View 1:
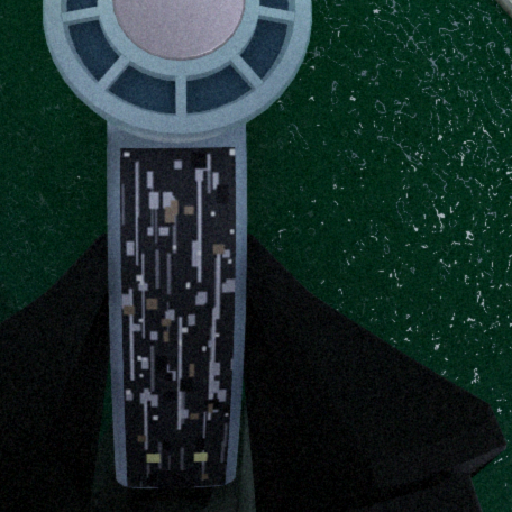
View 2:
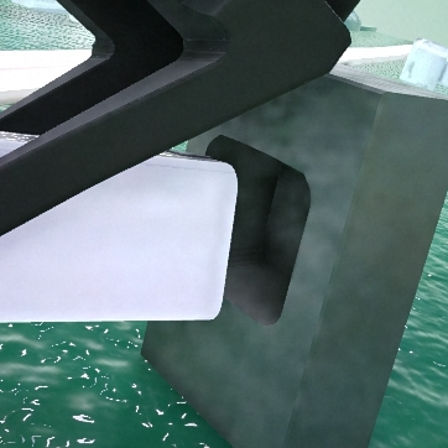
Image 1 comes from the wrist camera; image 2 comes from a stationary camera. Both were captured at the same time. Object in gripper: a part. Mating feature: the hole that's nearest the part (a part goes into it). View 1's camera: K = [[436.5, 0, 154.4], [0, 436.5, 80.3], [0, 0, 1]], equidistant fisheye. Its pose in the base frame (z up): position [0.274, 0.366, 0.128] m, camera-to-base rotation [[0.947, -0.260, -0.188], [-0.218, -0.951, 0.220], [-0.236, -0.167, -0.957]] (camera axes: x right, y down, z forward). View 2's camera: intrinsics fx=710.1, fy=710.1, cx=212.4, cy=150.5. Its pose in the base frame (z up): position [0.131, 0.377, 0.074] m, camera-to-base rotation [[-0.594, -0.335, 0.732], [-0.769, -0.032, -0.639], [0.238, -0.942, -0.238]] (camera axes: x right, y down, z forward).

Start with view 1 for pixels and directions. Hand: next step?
Tilt the part's tail end 11.8 degrees left and 4.5 degrees away from the camera, pivoting on its leading end. Twist it 11.3 degrees clockwise, as seen from its tail end. Move the part 7 mm left and 1 mm toward the camera. Then push it straight in.
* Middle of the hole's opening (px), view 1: (157, 479)
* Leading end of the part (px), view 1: (174, 456)
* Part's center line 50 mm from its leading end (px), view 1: (176, 303)
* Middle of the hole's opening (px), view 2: (241, 225)
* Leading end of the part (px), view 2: (194, 229)
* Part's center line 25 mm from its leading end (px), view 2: (77, 222)
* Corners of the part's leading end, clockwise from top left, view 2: (174, 147), (241, 163), (219, 326), (156, 282)
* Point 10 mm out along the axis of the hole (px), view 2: (203, 227)
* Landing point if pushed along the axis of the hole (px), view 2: (220, 227)
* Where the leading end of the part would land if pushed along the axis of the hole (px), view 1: (179, 472)
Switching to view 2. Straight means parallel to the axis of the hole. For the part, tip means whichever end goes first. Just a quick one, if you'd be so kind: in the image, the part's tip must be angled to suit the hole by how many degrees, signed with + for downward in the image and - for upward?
-5.2°
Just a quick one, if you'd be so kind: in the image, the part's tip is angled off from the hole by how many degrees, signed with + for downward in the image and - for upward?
+5.2°
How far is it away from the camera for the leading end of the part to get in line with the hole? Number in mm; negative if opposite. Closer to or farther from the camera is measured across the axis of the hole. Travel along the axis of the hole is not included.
-7
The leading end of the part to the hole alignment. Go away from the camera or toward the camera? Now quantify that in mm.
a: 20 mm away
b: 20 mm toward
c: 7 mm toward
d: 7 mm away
c
